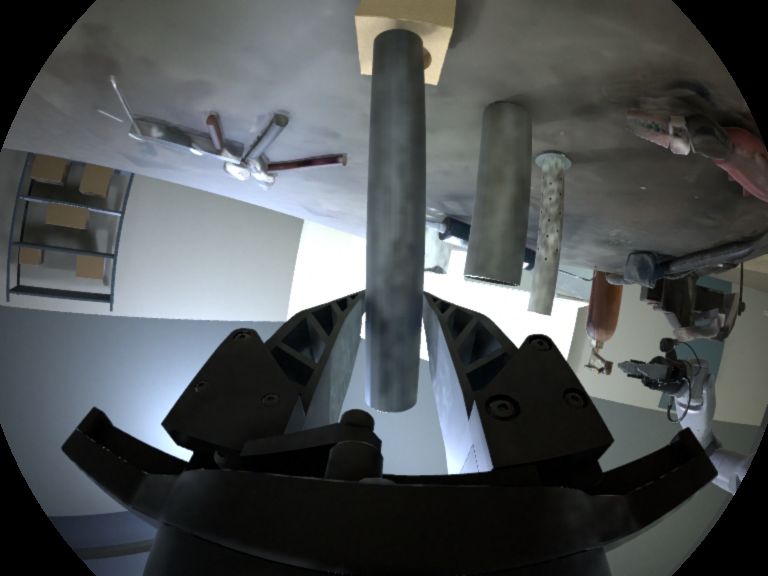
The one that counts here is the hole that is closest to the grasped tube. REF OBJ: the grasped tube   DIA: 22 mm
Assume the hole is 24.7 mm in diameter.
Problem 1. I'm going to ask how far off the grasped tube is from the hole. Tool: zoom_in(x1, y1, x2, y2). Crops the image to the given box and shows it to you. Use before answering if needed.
zoom_in(270, 0, 520, 250)
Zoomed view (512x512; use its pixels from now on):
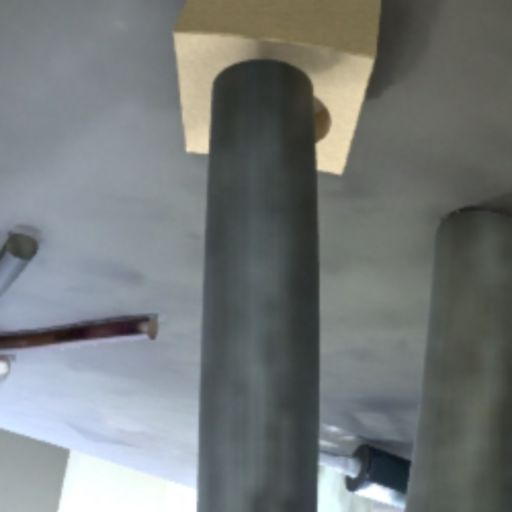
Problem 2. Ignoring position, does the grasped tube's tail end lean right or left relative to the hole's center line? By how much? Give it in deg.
right, 10°
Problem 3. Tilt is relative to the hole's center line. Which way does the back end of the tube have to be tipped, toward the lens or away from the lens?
Toward the lens
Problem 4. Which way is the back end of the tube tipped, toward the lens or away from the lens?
Away from the lens
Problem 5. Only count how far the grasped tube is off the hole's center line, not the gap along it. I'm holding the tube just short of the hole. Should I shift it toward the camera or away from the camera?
I should shift it away from the camera.
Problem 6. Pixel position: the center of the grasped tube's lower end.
(262, 89)
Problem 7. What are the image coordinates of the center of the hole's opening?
(282, 117)
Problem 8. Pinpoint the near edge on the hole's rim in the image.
(291, 86)
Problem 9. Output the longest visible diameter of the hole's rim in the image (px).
97 px
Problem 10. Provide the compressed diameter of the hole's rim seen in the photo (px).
62 px
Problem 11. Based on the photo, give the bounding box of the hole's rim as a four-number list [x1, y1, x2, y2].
[234, 84, 331, 148]
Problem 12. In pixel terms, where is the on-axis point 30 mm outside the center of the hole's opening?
(264, 200)
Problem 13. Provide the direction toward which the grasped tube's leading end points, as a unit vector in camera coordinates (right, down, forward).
[0.02, -0.99, -0.14]
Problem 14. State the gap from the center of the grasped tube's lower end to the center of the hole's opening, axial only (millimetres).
11.4 mm
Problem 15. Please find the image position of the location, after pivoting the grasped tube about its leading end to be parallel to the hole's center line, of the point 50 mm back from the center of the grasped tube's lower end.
(219, 263)
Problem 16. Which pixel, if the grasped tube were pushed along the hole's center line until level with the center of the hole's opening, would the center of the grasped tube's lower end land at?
(270, 60)
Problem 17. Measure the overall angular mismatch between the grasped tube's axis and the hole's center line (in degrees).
11°
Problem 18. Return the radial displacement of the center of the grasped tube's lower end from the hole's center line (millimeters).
20.4 mm
